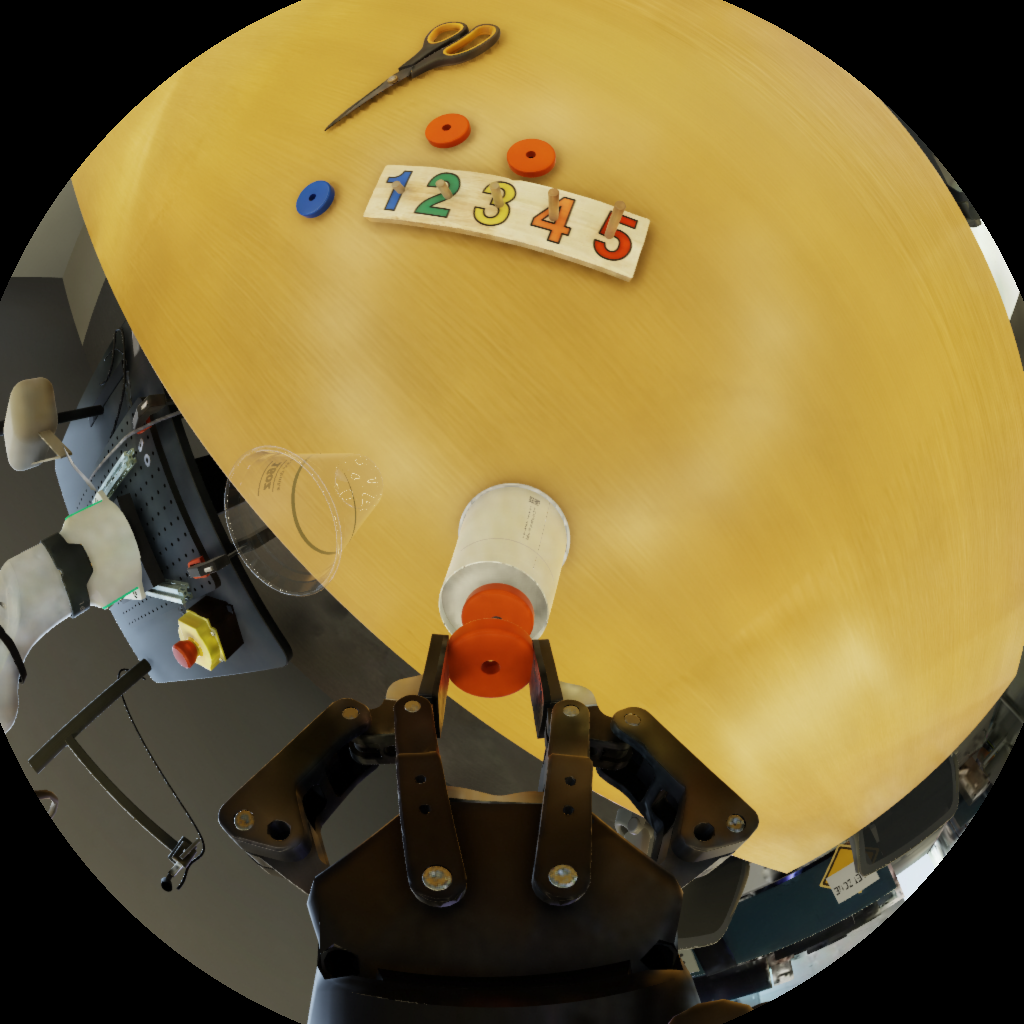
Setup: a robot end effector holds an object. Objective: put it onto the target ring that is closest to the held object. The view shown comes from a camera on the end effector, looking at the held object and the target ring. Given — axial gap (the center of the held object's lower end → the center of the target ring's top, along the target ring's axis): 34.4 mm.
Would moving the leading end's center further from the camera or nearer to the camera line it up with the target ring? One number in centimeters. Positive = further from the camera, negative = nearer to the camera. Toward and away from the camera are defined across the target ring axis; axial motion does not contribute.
+0.8
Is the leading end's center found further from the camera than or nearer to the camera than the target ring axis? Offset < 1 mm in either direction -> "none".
nearer
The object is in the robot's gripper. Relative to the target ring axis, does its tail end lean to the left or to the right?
right
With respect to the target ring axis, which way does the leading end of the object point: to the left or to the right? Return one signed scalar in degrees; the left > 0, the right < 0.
+9
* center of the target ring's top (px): (496, 622)
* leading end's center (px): (490, 652)
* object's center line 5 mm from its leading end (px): (490, 660)
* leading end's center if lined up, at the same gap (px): (485, 665)
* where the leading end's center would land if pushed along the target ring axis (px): (501, 610)
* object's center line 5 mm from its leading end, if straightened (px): (488, 660)
